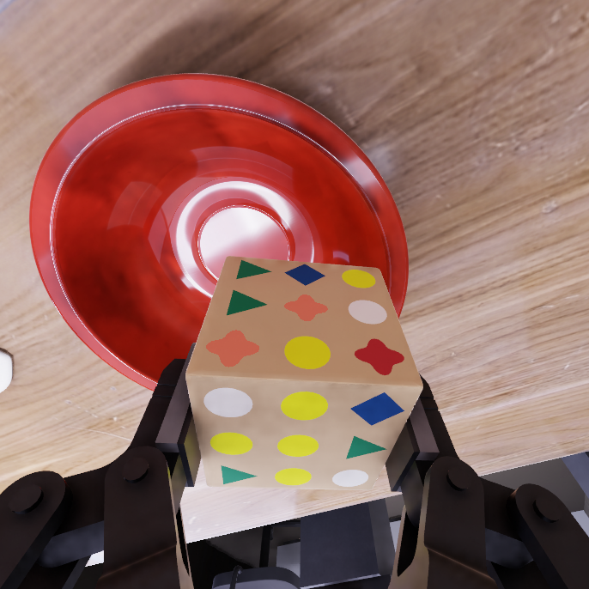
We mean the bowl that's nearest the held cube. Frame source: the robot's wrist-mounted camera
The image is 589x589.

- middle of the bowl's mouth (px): (228, 297)
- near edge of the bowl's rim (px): (249, 114)
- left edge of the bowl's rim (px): (54, 263)
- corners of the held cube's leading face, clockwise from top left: (226, 254), (380, 266), (351, 369), (232, 362)
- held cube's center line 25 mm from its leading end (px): (298, 364)
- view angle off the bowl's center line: 34 degrees
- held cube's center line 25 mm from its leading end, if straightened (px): (296, 361)
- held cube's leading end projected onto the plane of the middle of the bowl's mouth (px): (298, 297)

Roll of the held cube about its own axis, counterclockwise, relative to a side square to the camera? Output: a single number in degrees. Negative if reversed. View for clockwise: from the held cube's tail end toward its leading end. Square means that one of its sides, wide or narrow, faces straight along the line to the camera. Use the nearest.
-5

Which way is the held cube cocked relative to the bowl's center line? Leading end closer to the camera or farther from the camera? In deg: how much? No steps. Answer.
3 degrees closer

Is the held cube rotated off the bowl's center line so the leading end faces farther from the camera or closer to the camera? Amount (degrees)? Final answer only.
3 degrees closer
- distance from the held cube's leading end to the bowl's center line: 32 mm
